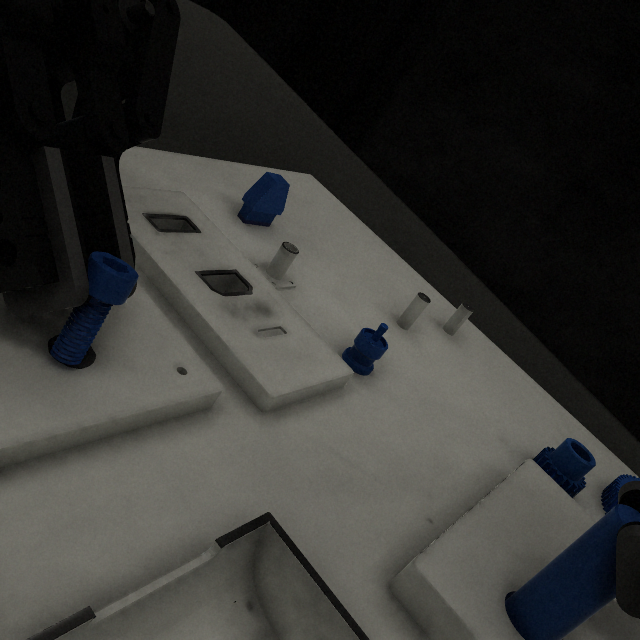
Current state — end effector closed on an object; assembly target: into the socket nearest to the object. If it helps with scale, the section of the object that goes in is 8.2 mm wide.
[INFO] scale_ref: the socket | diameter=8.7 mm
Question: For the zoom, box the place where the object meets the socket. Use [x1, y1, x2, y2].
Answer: [10, 220, 180, 390]
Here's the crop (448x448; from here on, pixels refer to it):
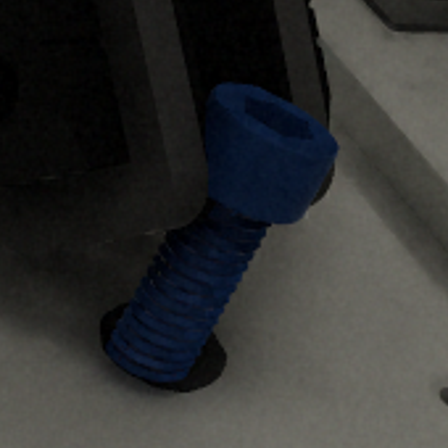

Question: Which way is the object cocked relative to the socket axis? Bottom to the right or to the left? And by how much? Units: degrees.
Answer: left, 3 degrees

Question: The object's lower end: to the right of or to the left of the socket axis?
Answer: left

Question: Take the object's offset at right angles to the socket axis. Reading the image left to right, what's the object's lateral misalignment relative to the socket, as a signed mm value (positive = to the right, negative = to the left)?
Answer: -1 mm

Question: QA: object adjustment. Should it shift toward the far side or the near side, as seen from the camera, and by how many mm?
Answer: Far side, 5 mm

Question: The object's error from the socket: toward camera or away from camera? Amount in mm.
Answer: Toward camera, 5 mm.

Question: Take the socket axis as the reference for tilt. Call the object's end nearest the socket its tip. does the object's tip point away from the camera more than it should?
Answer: no

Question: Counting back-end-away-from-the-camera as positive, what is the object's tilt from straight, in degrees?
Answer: 13 degrees
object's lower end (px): (146, 359)
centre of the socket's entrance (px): (163, 345)
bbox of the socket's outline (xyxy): [119, 315, 206, 375]
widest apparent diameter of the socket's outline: 92 px
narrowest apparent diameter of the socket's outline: 55 px
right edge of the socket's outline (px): (206, 362)
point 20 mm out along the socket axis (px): (235, 196)
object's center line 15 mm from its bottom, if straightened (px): (200, 246)
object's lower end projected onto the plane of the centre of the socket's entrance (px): (142, 368)
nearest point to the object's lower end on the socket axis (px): (167, 336)
